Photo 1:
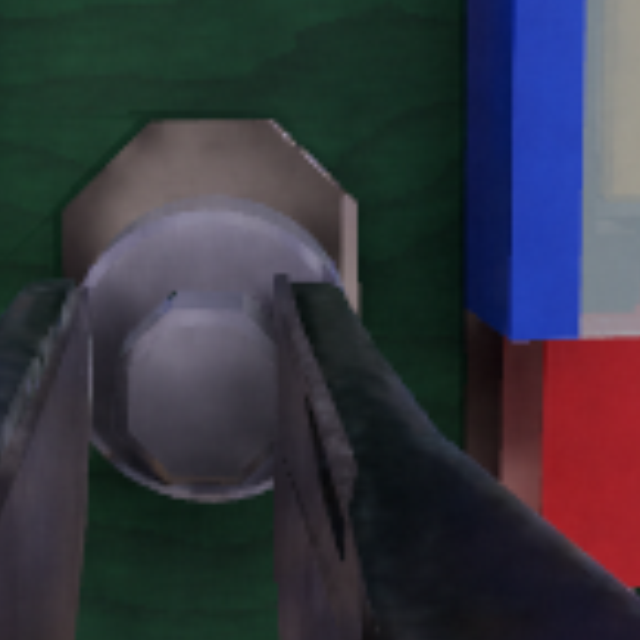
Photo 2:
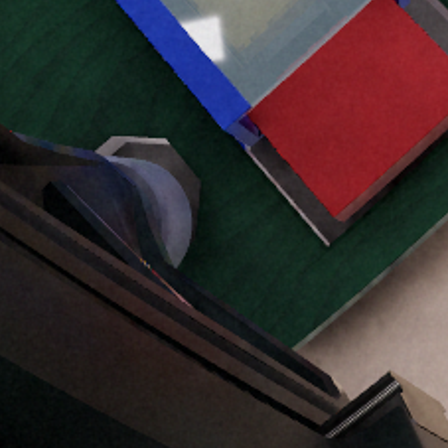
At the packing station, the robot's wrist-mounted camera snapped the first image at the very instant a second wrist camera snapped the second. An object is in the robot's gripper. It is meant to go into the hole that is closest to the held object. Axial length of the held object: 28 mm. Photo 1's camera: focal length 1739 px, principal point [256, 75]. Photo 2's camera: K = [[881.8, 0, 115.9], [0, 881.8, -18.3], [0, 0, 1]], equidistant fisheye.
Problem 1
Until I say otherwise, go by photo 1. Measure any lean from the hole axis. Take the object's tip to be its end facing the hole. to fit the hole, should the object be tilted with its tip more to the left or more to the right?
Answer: left

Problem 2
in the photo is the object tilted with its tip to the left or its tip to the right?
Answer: right

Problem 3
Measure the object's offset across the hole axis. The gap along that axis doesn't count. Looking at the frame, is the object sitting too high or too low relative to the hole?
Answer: Too low

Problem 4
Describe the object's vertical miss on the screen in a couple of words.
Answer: Too far down

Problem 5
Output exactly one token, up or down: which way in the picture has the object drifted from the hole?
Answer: down
